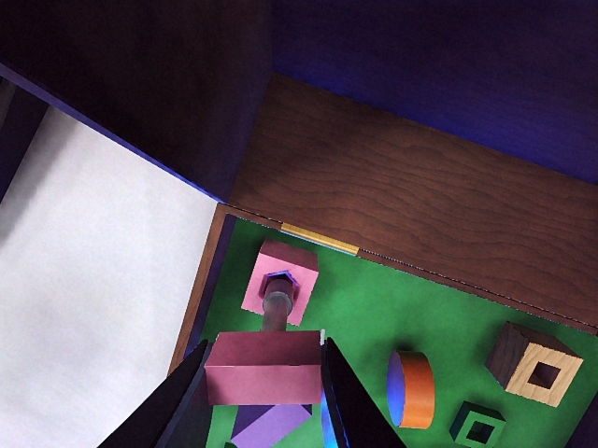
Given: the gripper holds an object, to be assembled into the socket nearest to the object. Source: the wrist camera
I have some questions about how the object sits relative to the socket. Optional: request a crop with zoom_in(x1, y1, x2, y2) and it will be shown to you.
zoom_in(220, 240, 340, 360)
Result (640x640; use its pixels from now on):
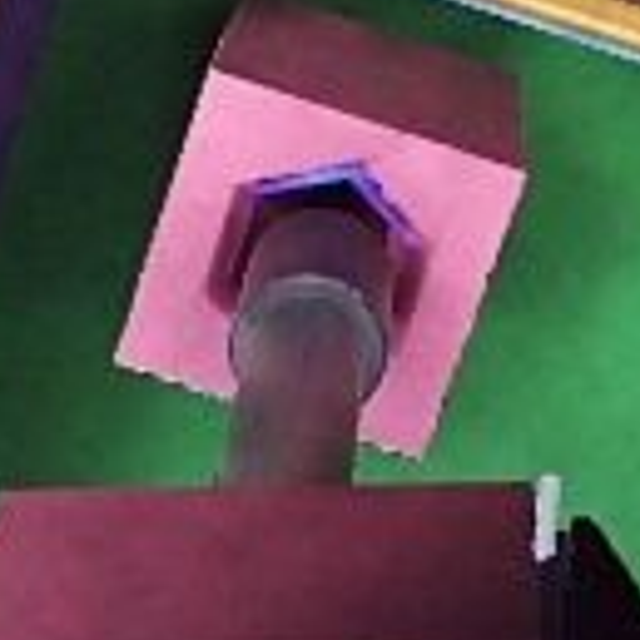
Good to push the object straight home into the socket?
Yes. It's lined up and straight, so guide it straight in.
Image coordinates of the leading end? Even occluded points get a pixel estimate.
[320, 276]
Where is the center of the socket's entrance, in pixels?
[317, 270]
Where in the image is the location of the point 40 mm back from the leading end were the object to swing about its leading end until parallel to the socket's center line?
[273, 545]
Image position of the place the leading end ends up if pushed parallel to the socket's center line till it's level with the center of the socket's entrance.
[321, 271]
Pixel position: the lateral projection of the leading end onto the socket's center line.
[316, 275]
